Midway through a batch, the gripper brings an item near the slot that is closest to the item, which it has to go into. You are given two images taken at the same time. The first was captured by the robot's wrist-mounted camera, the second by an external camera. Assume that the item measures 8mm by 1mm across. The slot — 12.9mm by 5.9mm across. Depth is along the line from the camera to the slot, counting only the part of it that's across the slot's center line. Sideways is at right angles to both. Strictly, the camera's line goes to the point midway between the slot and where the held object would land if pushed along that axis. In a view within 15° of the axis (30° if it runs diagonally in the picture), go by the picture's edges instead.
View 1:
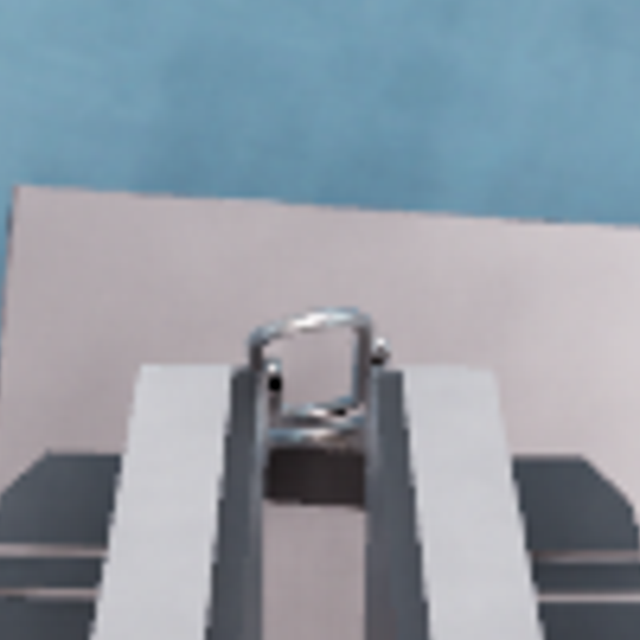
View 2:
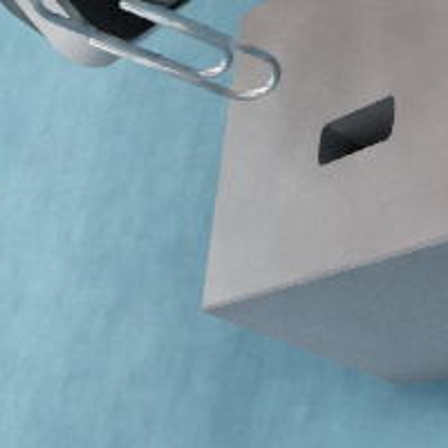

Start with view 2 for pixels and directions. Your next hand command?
Swing the item's back end 8 deg up in the image, pivoting on its leading end. Twist it 15 deg clockwise, as seen from its back end. Then push it straight in.
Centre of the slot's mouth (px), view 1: (326, 463)
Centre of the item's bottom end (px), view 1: (316, 437)
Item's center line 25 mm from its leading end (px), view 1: (316, 334)
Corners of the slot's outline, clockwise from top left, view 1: (237, 414), (423, 428), (416, 513), (230, 499)
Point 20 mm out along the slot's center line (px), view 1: (296, 426)
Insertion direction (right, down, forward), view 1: [0.07, 0.07, 1.00]
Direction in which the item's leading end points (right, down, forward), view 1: [-0.03, 0.16, 0.99]
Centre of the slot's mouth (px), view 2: (355, 131)
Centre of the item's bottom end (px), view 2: (274, 87)
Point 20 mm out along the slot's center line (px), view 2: (227, 52)
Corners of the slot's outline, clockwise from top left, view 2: (321, 125), (396, 92), (392, 137), (316, 168)
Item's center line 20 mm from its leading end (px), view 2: (112, 19)
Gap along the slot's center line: 13 mm
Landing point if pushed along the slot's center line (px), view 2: (352, 134)
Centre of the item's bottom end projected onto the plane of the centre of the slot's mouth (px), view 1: (333, 459)
